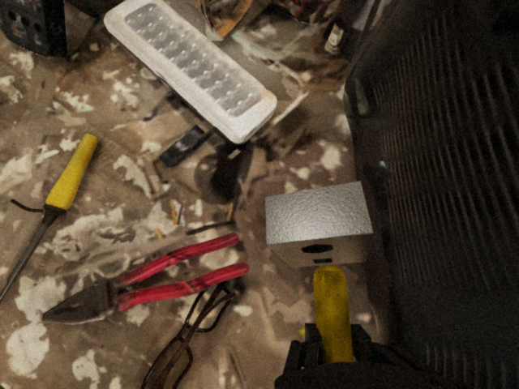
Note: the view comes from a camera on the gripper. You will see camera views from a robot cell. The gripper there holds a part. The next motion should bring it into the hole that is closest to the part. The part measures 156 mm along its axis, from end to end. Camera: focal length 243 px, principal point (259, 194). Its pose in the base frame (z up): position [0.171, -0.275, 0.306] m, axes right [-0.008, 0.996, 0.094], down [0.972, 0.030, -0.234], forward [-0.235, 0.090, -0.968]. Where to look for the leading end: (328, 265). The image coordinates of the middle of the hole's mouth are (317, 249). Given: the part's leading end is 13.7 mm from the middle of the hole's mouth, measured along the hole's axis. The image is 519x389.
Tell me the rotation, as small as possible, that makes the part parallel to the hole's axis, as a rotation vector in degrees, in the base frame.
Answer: [0, -11, 1]

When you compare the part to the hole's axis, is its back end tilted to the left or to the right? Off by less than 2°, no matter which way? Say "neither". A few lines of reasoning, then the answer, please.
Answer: Leading end at (328, 265)
50 mm back along its center line: (333, 338)
If it were straight, that would be at (340, 340)
The difference has a component of 6.5 px to the left
At about 1.48 px/mm, that's 6.5 / 1.48 = 4.4 mm
Its back end leans asin(4.4 / 50) = 5° that way, so its leading end points to the right
=> left

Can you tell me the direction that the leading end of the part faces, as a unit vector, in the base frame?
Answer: [-1.00, 0.02, -0.06]

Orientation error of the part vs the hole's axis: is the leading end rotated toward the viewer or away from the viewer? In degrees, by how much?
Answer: 10° toward

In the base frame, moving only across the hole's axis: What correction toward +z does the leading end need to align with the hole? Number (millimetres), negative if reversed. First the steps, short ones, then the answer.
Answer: Move to the right ≈ -7.4 mm, along [-0.09, 0.94, 0.33]
Move away from the viewer ≈ 0.0 mm, along [0.24, 0.34, -0.91]
z: -7.4 × 0.33 + 0.0 × -0.91 = -2.4 mm
=> -2.4

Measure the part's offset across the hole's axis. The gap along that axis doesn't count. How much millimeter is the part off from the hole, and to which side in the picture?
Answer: 7.4 mm to the right

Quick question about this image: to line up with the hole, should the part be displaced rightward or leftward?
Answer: It should be displaced leftward.

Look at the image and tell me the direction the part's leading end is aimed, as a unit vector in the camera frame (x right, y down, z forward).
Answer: [0.02, -0.95, 0.30]

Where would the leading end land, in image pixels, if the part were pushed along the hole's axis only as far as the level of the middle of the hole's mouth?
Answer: (326, 248)

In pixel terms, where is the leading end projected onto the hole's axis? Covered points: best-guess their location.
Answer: (319, 266)
